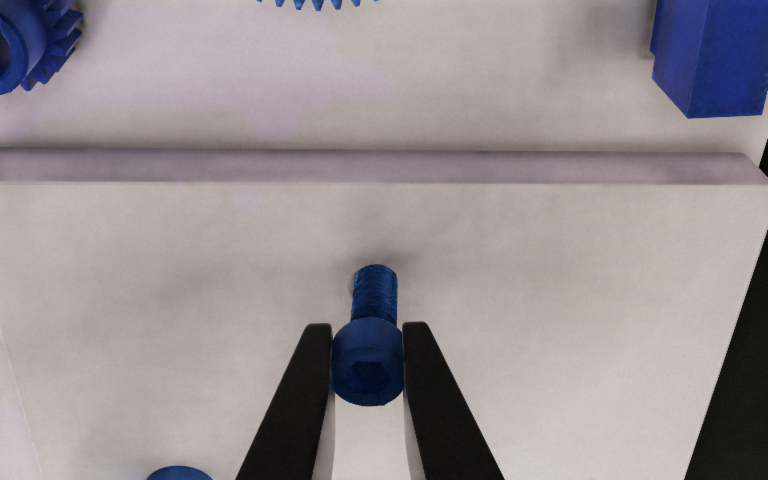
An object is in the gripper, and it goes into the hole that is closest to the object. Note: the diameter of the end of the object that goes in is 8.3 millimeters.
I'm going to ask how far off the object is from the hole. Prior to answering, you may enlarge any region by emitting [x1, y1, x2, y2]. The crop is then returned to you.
[270, 210, 480, 420]
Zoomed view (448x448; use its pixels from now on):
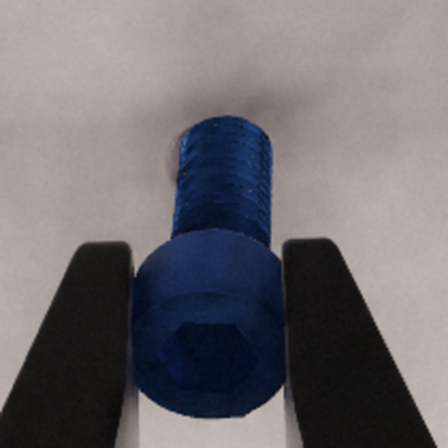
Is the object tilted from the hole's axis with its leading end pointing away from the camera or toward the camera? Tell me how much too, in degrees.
Away, 2°
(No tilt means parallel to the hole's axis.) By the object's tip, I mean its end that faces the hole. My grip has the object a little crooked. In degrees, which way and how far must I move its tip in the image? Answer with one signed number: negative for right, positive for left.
5°
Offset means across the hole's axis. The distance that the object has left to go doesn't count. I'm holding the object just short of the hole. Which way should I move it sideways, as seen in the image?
Left.
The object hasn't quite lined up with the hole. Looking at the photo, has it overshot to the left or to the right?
It has overshot to the right.
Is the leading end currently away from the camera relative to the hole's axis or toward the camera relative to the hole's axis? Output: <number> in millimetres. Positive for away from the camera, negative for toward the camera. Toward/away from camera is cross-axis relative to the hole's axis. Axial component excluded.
-4.3
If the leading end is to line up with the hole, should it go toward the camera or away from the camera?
Away
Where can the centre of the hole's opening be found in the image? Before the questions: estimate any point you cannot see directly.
(219, 162)
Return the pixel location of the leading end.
(226, 151)
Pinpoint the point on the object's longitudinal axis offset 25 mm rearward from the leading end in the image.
(211, 333)
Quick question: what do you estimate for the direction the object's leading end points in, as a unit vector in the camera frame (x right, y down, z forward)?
[0.04, -0.51, 0.86]
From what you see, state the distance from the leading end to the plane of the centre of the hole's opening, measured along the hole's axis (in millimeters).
4.4 mm
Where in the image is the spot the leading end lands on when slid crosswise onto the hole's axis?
(220, 190)
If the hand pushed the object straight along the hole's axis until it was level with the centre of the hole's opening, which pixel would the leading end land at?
(224, 123)
